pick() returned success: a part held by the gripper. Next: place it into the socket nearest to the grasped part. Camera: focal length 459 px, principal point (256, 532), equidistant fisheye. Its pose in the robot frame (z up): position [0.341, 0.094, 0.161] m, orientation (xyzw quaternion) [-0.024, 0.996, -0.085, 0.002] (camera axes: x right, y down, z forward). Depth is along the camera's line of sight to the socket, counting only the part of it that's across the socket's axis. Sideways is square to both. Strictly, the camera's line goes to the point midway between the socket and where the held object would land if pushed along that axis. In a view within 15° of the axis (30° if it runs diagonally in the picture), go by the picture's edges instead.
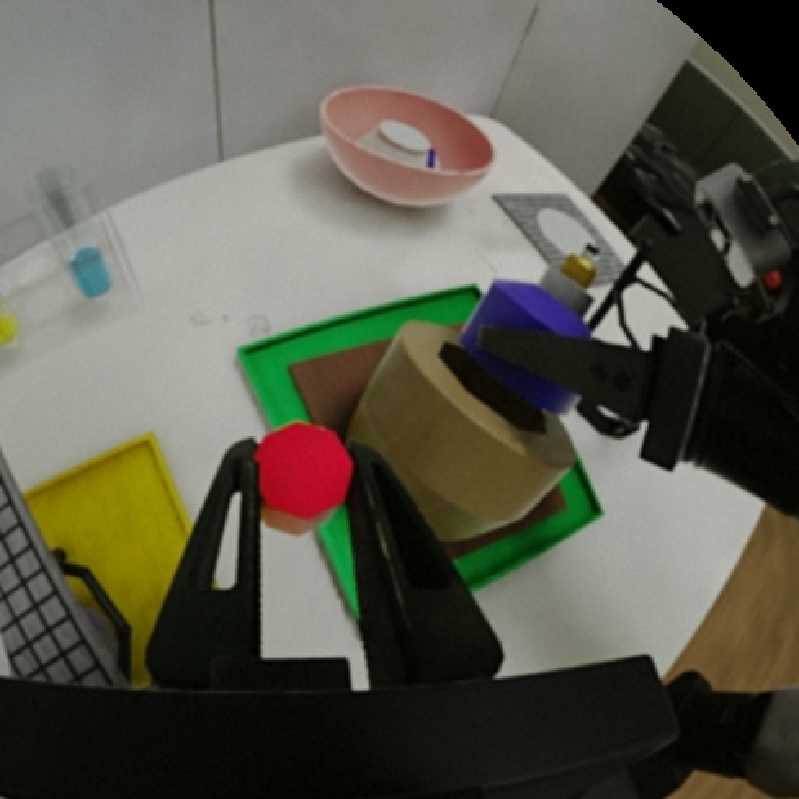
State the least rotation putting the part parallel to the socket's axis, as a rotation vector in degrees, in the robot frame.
[-1, -1, -1]

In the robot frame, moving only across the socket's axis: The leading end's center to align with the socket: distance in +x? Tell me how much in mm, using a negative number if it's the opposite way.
6.7

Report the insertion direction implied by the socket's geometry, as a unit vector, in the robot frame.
[0.28, 0.46, -0.84]

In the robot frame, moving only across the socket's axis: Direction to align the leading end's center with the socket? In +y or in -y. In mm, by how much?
2.3 mm +y

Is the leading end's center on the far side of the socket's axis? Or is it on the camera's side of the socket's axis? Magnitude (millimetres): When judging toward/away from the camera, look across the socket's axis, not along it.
Unclear from this view: probably between 2.0 mm to the camera's side and 10.0 mm to the far side. A closer look or another angle would help.
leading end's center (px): (514, 371)
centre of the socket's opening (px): (495, 385)
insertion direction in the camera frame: [-0.30, 0.58, 0.75]
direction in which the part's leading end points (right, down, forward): [-0.28, 0.61, 0.74]
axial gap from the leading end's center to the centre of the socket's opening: 10.6 mm
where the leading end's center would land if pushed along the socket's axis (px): (502, 386)
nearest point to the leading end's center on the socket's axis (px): (507, 369)
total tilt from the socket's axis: 2°
